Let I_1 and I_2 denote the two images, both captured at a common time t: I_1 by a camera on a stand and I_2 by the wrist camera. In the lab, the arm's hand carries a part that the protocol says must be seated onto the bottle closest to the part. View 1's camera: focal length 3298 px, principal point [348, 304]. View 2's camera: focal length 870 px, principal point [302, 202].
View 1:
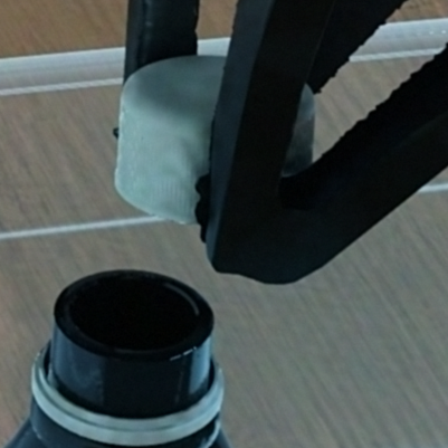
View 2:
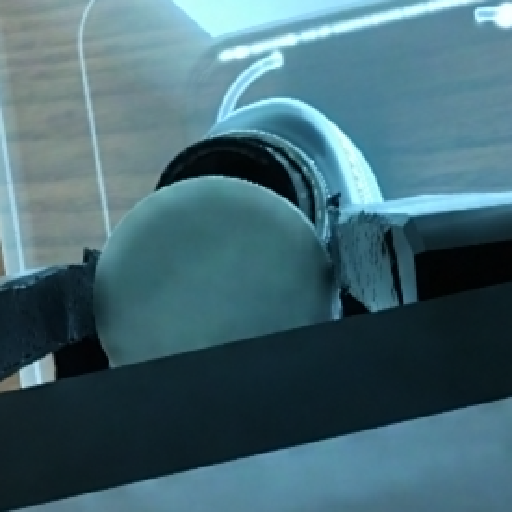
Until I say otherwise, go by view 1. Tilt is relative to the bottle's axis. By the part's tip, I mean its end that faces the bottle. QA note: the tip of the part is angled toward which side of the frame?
Right
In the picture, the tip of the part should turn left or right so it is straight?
left
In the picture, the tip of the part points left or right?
right
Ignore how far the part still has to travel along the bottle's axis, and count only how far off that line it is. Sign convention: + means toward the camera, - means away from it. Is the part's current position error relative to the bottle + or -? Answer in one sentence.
The error is -.
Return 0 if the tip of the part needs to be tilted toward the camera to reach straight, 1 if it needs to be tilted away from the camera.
1
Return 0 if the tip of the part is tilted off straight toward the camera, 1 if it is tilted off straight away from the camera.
0
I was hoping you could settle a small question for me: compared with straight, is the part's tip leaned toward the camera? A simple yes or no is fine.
Yes
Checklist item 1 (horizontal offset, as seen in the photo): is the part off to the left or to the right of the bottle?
Right
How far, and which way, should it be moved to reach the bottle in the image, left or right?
9.9 mm left
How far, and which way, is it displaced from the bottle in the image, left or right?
9.9 mm right
